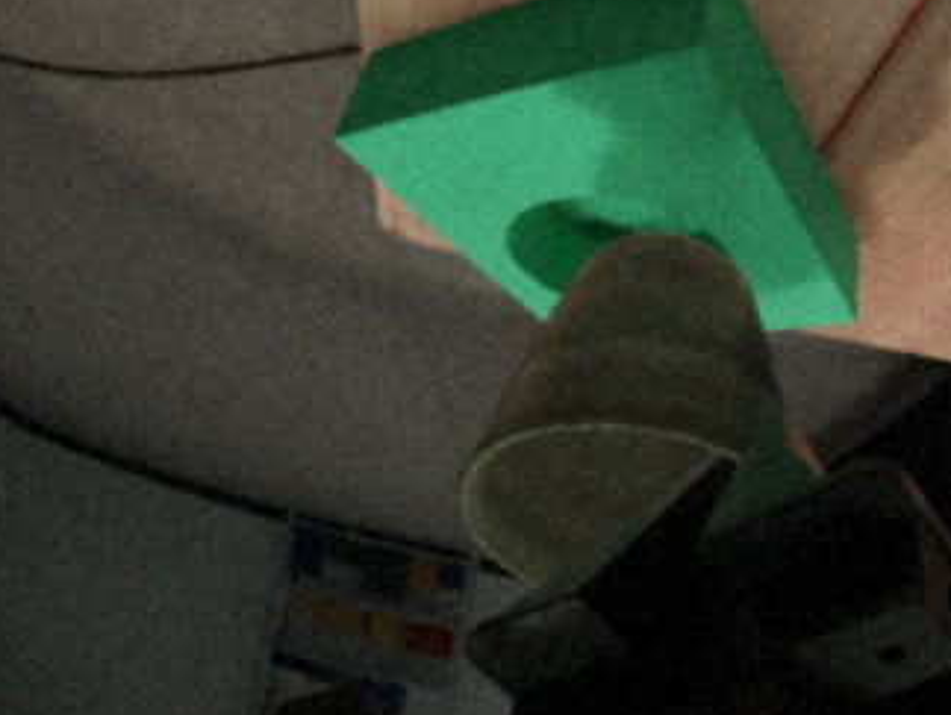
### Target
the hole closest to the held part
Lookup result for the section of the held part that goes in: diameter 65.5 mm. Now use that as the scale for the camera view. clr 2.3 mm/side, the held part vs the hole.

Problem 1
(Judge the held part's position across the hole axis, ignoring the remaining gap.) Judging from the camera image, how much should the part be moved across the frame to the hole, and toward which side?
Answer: 15.4 mm toward the left

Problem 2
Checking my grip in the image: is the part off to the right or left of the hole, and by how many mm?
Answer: Right, 15.4 mm

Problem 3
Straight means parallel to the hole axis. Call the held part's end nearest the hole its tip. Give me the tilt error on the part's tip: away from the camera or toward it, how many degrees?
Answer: Away from the camera, 23°

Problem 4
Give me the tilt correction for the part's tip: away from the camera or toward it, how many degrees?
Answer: Toward the camera, 23°
